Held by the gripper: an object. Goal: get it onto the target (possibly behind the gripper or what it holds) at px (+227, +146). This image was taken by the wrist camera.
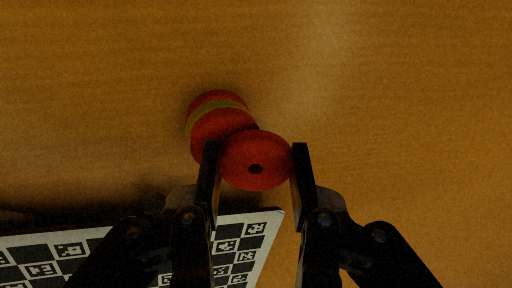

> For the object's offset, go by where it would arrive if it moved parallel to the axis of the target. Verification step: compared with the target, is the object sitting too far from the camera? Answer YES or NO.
YES
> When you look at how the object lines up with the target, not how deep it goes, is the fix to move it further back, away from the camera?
No
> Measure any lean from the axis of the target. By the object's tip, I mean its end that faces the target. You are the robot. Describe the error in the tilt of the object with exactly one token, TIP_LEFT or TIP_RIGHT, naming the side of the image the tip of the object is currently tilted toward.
TIP_RIGHT
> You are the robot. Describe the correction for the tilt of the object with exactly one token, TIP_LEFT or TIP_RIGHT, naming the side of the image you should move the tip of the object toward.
TIP_LEFT
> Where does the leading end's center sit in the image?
(255, 155)
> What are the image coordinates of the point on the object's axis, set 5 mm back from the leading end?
(255, 162)
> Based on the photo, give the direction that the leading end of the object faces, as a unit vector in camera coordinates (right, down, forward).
[0.00, -0.69, 0.72]
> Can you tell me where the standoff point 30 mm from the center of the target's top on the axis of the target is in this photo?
(239, 187)
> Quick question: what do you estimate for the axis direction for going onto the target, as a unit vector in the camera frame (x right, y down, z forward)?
[-0.26, -0.60, 0.76]
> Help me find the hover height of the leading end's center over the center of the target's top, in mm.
8
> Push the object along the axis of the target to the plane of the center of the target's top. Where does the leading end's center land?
(252, 146)
